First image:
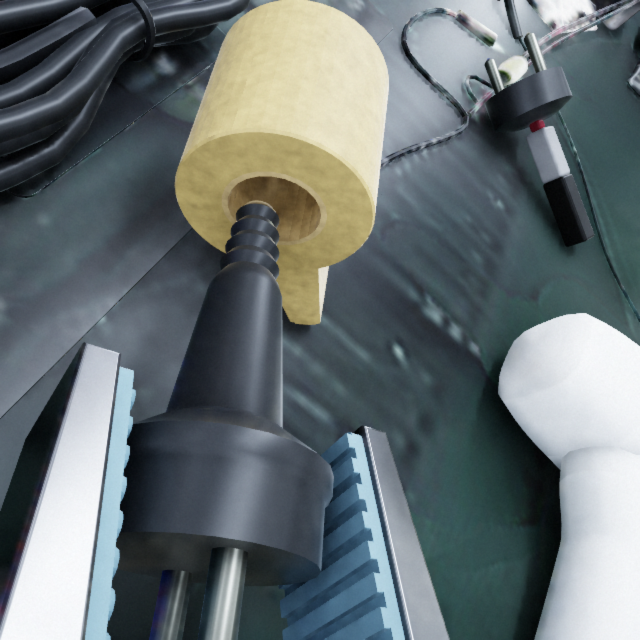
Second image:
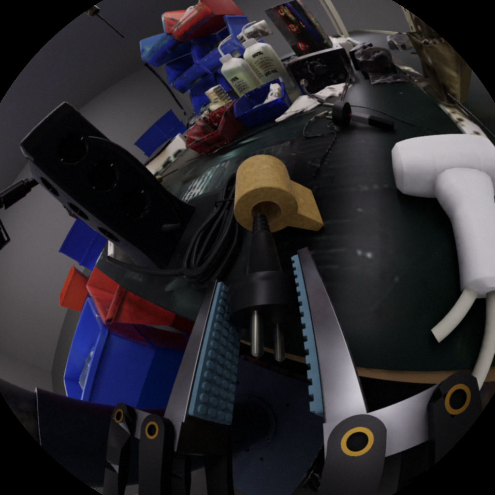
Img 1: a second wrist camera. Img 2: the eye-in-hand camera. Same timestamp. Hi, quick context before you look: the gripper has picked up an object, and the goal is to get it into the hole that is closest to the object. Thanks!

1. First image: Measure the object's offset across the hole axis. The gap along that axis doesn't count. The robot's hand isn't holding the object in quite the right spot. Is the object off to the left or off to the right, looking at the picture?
It's off to the left.

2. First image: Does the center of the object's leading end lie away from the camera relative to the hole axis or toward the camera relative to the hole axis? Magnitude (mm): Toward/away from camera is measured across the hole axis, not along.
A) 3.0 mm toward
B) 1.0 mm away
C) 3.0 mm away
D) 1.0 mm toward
A

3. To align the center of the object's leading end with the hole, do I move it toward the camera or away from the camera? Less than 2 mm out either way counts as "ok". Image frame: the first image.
Away

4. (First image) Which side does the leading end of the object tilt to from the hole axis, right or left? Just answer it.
Left

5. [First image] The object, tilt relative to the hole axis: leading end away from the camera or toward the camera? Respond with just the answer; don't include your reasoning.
Away

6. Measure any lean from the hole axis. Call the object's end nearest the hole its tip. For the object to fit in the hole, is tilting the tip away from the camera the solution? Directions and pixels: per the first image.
No
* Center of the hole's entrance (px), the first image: (274, 211)
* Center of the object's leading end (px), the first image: (259, 207)
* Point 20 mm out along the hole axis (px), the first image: (255, 292)
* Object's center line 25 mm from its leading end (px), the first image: (241, 314)
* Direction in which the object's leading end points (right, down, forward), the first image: [0.06, -0.83, 0.55]
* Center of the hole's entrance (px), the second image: (266, 212)
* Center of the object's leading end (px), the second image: (259, 215)
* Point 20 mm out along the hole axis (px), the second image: (268, 237)
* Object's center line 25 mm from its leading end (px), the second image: (262, 246)
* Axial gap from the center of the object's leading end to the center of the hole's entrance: 2.7 mm
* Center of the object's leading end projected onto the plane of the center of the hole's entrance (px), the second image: (259, 212)
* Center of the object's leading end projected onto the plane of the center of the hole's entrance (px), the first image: (261, 197)

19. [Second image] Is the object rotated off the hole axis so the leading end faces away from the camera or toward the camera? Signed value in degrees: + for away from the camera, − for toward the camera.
4.0

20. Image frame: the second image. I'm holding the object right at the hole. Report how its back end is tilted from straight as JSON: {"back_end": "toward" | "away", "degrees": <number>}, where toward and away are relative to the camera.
{"back_end": "toward", "degrees": 4.0}
